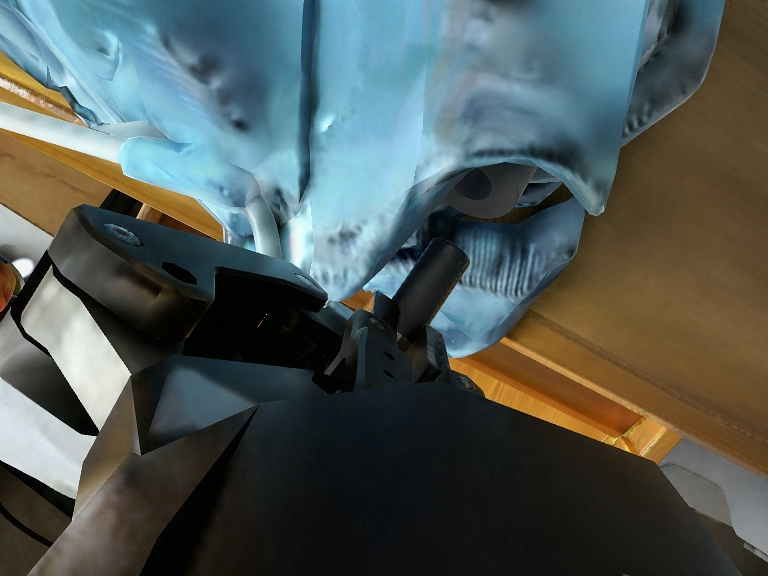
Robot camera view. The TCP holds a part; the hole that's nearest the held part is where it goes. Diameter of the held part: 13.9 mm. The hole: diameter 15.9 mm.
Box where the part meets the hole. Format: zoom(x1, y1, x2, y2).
zoom(360, 110, 640, 390)
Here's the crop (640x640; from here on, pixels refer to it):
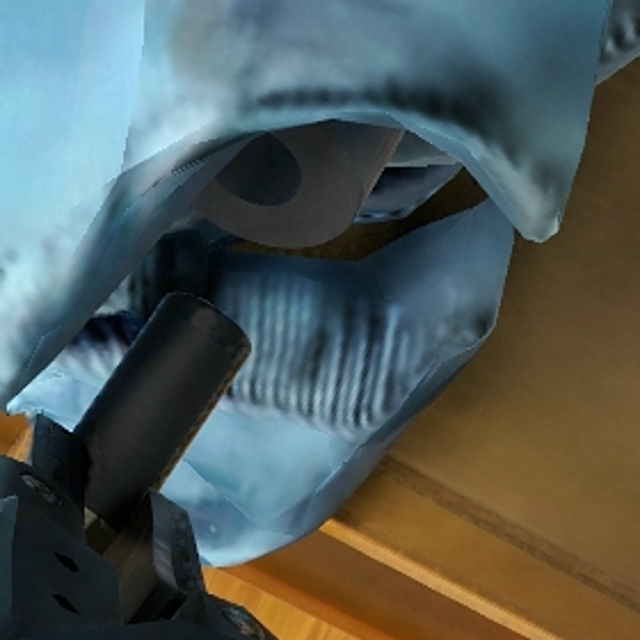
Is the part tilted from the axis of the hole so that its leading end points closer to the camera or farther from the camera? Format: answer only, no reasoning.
closer
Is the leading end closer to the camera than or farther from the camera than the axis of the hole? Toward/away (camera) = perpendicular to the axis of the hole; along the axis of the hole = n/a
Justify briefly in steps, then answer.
Leading end at [210, 320], hole at [250, 164]
Gap along the axis ≈ 28.4 mm
Pushed straight in, it lands at [297, 179]
Its miss has a component of 11.7 px closer to the camera
Scale that way ≈ 4.53 px/mm
Offset = 11.7 / 4.53 = 2.6 mm
So: closer
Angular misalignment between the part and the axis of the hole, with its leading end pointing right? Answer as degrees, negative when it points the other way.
2
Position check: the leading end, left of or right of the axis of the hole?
right
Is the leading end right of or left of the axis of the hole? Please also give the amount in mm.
6.8 mm right
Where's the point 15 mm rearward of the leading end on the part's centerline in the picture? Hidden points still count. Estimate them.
[150, 410]
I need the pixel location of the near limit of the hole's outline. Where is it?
[269, 133]
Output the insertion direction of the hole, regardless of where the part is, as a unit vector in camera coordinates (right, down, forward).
[0.49, -0.74, 0.46]
